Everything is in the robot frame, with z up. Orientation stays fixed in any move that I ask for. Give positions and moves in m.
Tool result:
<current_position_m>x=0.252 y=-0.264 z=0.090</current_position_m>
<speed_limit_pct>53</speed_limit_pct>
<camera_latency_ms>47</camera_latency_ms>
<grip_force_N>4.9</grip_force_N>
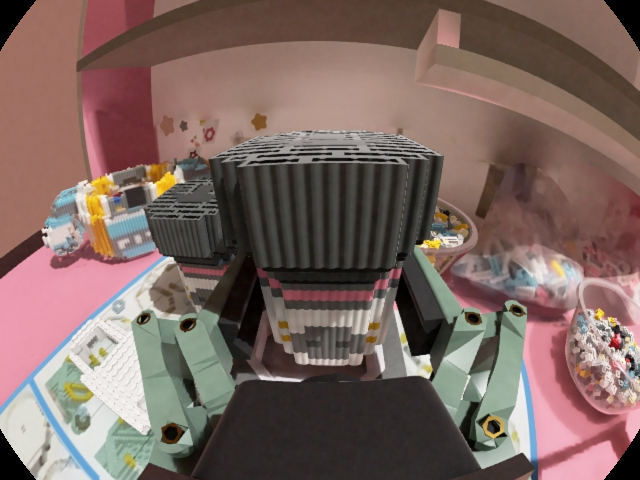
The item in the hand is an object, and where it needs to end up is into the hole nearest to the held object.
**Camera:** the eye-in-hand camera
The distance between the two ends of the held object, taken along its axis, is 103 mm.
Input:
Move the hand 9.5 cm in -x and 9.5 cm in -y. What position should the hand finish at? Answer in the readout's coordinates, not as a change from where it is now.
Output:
x=0.157 y=-0.359 z=0.090
